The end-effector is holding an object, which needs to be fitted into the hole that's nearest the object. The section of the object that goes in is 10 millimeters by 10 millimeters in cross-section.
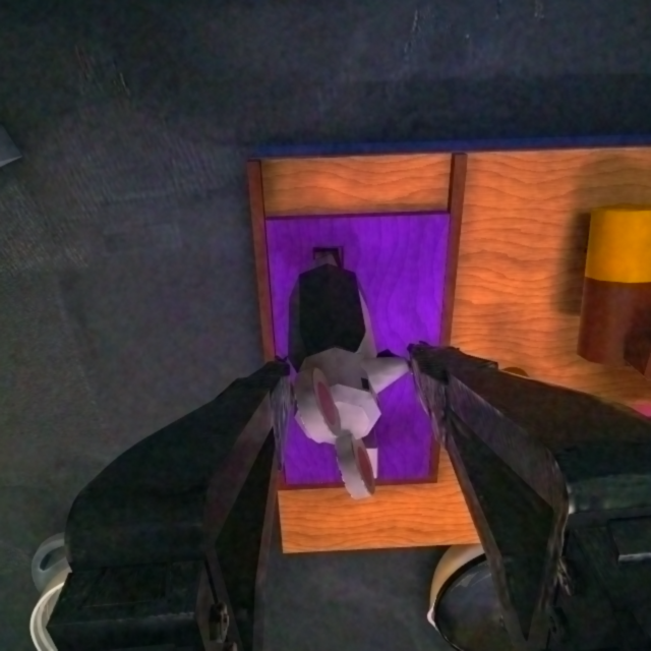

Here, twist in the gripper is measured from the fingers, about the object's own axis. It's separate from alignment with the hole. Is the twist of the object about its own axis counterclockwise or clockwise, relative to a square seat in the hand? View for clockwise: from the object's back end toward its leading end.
counterclockwise

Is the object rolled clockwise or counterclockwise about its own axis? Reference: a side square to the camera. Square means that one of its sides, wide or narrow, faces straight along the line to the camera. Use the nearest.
counterclockwise

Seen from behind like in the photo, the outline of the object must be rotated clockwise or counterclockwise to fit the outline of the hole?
clockwise

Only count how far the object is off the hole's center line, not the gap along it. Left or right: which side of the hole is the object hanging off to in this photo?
left

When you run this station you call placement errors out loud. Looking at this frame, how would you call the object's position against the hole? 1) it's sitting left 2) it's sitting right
1

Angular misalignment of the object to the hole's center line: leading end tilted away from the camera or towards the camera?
towards

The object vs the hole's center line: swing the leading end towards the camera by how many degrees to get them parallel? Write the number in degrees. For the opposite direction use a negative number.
-11
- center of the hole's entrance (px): [328, 261]
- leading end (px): [324, 263]
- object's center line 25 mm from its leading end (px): [327, 297]
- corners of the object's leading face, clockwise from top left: [311, 259], [330, 251], [337, 267], [319, 275]
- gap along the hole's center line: 1.6 mm
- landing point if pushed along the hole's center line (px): [324, 262]
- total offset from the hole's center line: 1.7 mm
